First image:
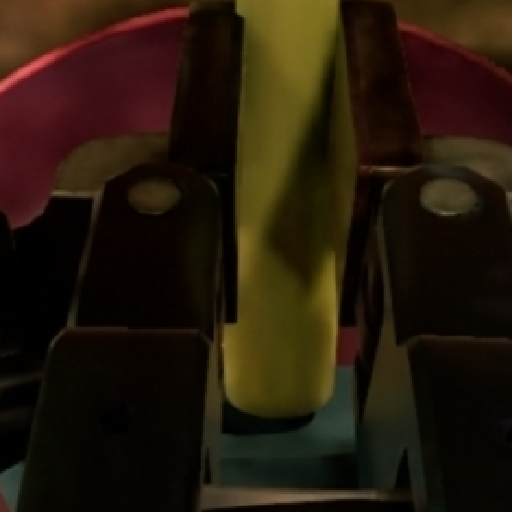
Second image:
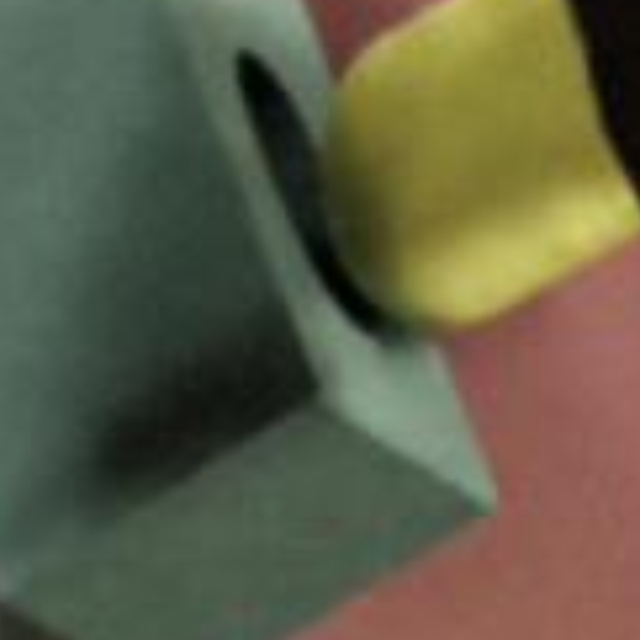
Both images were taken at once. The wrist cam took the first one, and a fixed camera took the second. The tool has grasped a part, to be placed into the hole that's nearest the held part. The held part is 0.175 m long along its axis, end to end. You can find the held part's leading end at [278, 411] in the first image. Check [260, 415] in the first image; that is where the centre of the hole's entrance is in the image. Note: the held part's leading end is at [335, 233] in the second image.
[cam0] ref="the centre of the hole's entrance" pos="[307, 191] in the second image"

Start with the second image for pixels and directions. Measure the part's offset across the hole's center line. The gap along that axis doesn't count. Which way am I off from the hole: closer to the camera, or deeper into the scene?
Closer to the camera.
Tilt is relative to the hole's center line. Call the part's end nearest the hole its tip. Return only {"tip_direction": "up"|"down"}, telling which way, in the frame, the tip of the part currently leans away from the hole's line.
{"tip_direction": "up"}
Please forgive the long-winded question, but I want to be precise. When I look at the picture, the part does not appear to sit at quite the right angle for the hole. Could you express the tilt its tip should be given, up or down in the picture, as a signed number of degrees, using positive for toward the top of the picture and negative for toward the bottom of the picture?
-3°
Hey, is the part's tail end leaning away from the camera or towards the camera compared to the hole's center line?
towards
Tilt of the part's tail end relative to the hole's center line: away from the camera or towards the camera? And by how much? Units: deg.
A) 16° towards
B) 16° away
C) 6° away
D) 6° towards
D
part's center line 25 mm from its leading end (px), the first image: [280, 326]
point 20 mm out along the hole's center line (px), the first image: [248, 344]
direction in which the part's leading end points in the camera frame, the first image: [0.05, 0.61, 0.79]
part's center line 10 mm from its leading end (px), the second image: [465, 159]
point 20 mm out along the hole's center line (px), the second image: [570, 22]
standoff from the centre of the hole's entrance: 1 mm
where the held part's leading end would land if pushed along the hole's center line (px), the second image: [325, 238]
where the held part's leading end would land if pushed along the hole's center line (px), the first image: [278, 414]
